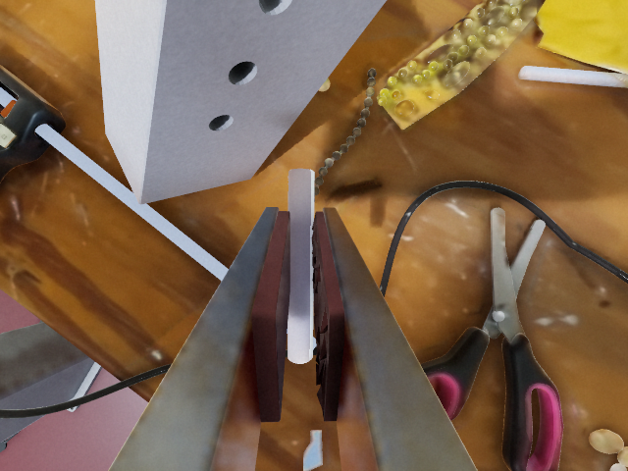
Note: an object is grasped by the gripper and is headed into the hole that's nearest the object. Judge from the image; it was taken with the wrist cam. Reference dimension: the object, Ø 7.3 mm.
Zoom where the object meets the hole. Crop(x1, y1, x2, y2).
crop(110, 0, 430, 320)
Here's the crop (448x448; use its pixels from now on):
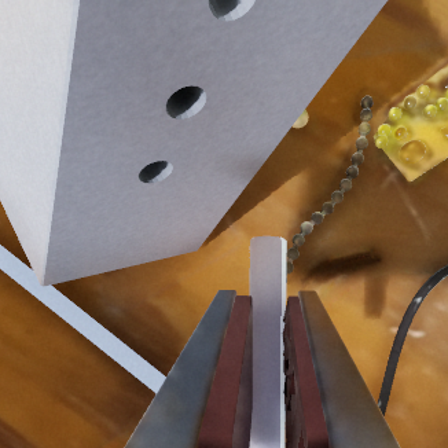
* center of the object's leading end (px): (268, 238)
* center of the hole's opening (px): (186, 103)
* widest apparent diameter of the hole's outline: 43 px
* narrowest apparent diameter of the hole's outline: 29 px
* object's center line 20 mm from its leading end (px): (267, 339)
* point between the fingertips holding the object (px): (267, 344)
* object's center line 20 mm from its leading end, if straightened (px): (314, 329)
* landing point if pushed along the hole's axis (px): (190, 85)
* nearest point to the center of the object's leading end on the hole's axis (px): (260, 248)

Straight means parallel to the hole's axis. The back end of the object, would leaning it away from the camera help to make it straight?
No

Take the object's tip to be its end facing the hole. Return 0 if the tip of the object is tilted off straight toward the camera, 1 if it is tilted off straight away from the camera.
0

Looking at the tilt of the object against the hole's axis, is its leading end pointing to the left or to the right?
right

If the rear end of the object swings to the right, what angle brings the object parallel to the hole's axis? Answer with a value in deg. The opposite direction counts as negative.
28

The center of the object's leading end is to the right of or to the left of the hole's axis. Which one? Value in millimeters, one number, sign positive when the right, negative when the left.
2.3

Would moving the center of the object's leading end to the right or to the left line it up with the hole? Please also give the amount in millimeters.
left, 2.3 mm

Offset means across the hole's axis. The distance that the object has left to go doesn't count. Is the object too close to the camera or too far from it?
Too close

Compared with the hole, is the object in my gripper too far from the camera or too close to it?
It's too close to the camera.
